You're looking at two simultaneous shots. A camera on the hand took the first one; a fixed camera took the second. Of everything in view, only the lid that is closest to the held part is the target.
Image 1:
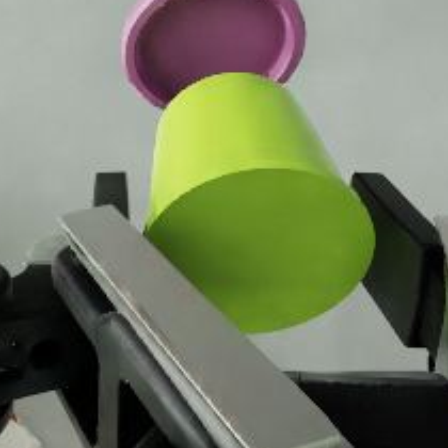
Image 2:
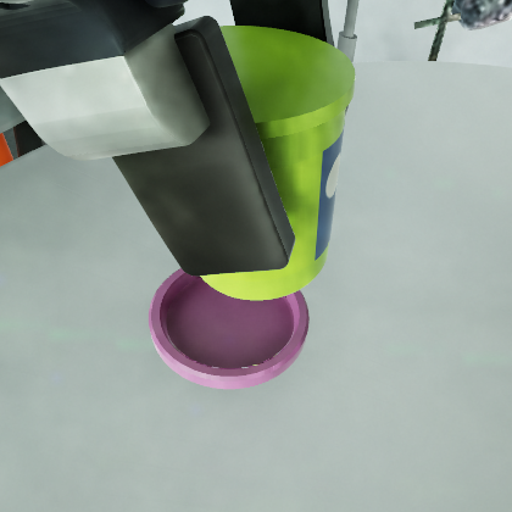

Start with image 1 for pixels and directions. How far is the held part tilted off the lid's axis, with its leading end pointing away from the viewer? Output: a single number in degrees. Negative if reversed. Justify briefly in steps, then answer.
Leading end at (230, 130)
30 mm back along its center line: (251, 204)
If it were straight, that would be at (246, 217)
The difference has a component of 10.5 px toward the viewer
At about 3.1 px/mm, that's 10.5 / 3.1 = 3.4 mm
Its back end leans asin(3.4 / 30) = 7° that way, so its leading end points away from the viewer
So: 7
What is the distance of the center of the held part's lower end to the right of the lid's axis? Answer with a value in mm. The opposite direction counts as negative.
0.3
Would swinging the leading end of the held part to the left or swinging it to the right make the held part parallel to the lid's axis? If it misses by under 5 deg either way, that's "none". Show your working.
Leading end at (230, 130)
30 mm back along its center line: (251, 204)
If it were straight, that would be at (246, 217)
The difference has a component of 6.5 px to the right
At about 4.54 px/mm, that's 6.5 / 4.54 = 1.4 mm
Its back end leans asin(1.4 / 30) = 3° that way, so its leading end points to the left
So: none
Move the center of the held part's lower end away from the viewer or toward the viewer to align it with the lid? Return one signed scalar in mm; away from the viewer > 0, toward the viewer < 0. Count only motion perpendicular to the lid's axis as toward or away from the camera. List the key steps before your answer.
Image 1: leading end at (230, 130), lid at (213, 50)
Image 2: leading end at (262, 253), lid at (230, 309)
Let g be the gap along the axis, d the offset away from image 1's camera, and s the offset to the right in image 1
s ≈ 0.3 mm
In image 1 it looks 21.1 mm out along the axis: 0.56 g + 0.83 d = 21.1
In image 2 it looks 15.1 mm out along the axis: 0.66 g - 0.07 d + 0.75 s = 15.1
Solving: g = 23.5 mm, d = 9.5 mm
So: -9.5
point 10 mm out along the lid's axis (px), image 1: (217, 71)
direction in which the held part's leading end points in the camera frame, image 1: [-0.04, -0.51, 0.86]
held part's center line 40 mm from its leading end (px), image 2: (243, 97)
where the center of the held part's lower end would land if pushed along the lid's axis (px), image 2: (261, 310)
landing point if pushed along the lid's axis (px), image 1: (219, 77)
